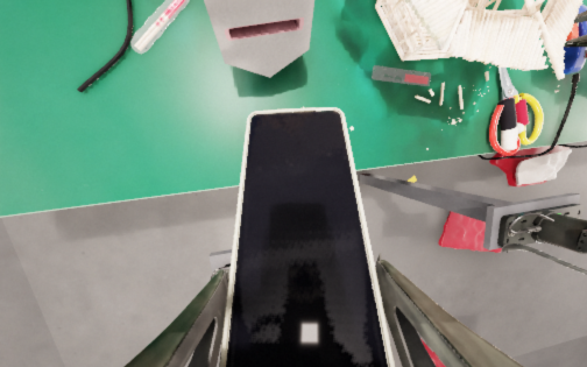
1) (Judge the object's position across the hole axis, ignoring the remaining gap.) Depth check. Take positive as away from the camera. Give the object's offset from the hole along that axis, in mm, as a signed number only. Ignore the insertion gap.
-13
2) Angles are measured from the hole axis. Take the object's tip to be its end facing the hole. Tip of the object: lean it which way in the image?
Left
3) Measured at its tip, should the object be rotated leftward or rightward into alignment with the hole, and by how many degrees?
Leftward, 11.3°
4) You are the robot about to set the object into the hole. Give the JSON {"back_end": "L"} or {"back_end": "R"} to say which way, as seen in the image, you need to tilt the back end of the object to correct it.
{"back_end": "R"}
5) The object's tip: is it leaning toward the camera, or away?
away
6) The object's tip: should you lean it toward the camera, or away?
toward
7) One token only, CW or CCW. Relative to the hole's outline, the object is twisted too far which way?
CCW
